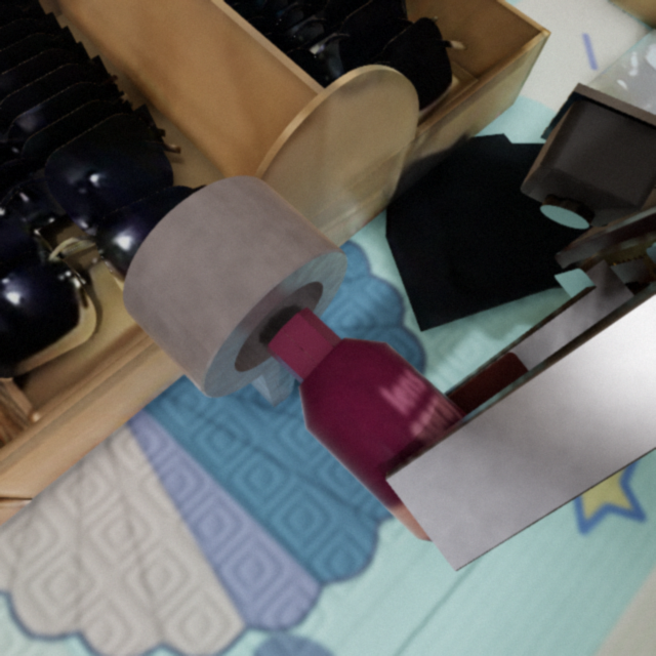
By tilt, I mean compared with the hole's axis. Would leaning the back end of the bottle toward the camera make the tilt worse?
No
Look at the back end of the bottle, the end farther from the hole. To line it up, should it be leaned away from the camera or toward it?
Toward it
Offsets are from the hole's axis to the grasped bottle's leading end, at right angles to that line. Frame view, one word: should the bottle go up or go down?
down
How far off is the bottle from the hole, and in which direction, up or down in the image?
0.9 mm up
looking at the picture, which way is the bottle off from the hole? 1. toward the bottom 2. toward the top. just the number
2
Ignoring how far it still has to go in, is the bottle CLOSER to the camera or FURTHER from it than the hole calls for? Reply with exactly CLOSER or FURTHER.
CLOSER
